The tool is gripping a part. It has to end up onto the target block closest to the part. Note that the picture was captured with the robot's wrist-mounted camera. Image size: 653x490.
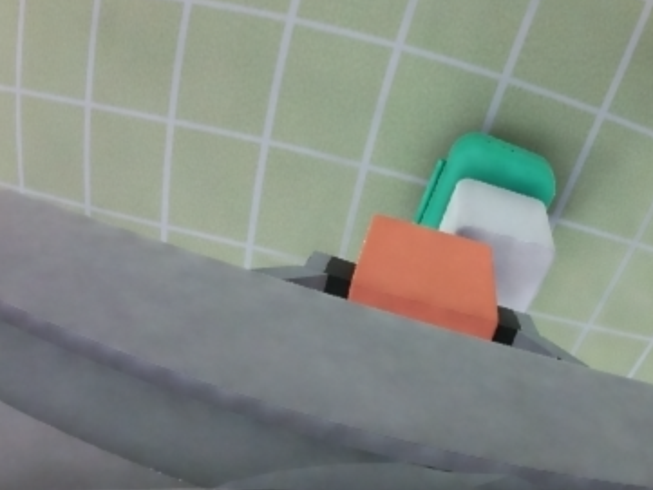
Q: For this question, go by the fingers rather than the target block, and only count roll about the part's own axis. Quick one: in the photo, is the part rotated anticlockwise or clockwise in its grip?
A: It's rotated anticlockwise in its grip.
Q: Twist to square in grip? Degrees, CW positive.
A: +4°
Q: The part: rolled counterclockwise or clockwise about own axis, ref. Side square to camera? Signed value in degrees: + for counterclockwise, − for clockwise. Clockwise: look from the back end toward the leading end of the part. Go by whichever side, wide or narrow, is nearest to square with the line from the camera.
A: -5
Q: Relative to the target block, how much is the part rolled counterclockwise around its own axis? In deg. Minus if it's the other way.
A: +4
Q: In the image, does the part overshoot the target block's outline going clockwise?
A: No.
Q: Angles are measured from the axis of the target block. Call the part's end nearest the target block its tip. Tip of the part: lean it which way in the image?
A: Left
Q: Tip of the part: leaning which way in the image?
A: Right
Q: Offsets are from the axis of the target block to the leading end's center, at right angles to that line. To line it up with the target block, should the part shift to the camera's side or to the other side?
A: the other side
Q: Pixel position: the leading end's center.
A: [419, 279]
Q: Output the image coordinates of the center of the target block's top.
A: [490, 279]
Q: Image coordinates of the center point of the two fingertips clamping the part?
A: [414, 306]
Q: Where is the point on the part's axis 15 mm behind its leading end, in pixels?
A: [414, 309]
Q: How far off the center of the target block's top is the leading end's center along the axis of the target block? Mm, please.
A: 4.3 mm
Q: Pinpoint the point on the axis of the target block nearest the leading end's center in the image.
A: [491, 287]
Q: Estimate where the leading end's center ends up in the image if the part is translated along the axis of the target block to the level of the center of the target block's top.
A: [419, 271]
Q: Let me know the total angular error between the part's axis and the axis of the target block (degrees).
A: 6°
